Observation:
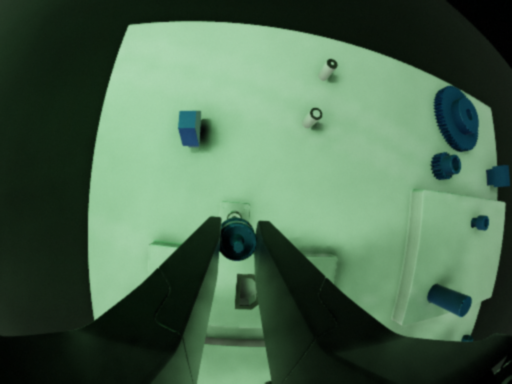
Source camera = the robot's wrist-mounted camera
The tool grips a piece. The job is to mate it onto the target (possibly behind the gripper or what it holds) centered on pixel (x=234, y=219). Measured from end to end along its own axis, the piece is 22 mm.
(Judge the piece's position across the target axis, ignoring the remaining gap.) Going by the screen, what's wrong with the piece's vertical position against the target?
It's low
